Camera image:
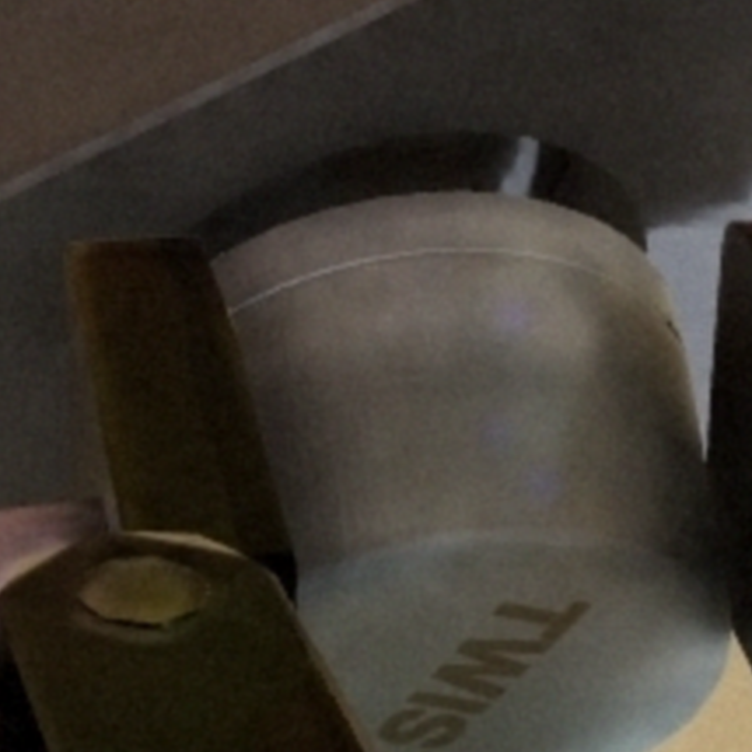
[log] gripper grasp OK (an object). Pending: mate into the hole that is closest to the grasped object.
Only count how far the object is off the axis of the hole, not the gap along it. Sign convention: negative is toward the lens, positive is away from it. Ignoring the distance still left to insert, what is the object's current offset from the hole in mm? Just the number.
-0.7
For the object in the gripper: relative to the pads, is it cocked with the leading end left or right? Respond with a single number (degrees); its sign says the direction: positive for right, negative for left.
-2
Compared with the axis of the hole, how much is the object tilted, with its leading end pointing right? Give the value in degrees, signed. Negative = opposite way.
8
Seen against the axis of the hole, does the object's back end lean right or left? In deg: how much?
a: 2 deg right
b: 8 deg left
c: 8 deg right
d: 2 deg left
b
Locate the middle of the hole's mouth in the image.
(376, 323)
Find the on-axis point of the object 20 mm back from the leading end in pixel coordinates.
(458, 663)
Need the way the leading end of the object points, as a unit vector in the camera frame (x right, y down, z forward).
[-0.08, -0.73, 0.68]
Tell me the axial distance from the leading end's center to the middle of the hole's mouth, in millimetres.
4.0 mm
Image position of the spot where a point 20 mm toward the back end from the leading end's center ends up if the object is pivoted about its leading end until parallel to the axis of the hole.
(506, 651)
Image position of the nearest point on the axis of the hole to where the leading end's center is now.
(395, 375)
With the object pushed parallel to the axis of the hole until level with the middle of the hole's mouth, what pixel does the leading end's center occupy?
(379, 314)
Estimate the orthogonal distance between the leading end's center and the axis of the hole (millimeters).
0.8 mm
